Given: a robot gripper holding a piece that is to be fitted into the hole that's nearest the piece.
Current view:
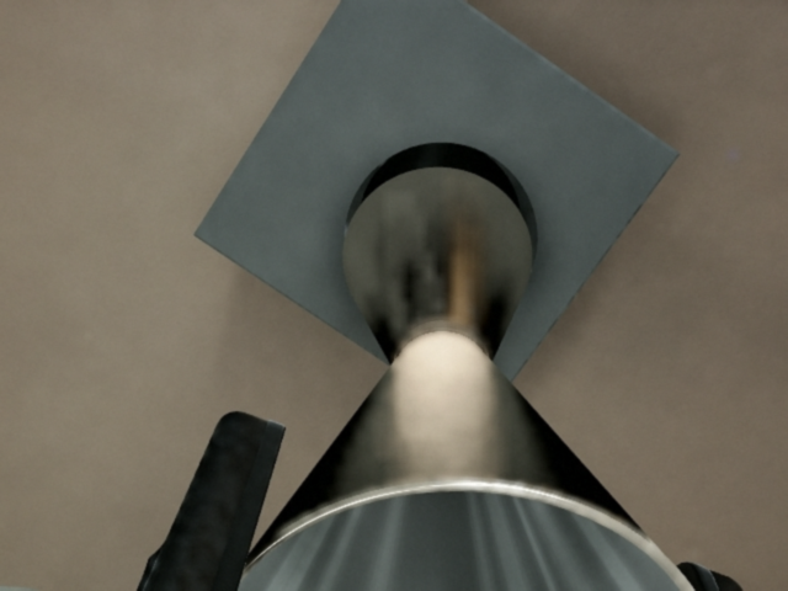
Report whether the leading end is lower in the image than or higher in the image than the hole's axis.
Lower
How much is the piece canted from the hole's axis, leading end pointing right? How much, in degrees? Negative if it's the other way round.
-1
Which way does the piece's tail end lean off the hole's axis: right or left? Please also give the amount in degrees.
1 degree right
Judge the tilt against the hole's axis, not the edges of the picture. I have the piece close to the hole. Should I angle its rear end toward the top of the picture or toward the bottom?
Top
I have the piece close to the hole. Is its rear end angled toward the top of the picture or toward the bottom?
Bottom
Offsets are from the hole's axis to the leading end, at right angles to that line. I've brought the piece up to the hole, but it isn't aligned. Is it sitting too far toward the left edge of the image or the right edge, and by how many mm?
The left edge, 0.7 mm
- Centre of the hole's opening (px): (440, 240)
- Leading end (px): (437, 259)
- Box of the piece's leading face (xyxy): [343, 166, 531, 344]
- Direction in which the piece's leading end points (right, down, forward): [0.03, -0.38, 0.92]
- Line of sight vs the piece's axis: 20 degrees
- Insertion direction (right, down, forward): [0.05, -0.18, 0.98]
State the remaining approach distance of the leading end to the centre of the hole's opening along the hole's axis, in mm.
Unclear when looking along the axis: probably 0 to 9 mm. A side view would settle it.
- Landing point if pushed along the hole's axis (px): (436, 255)
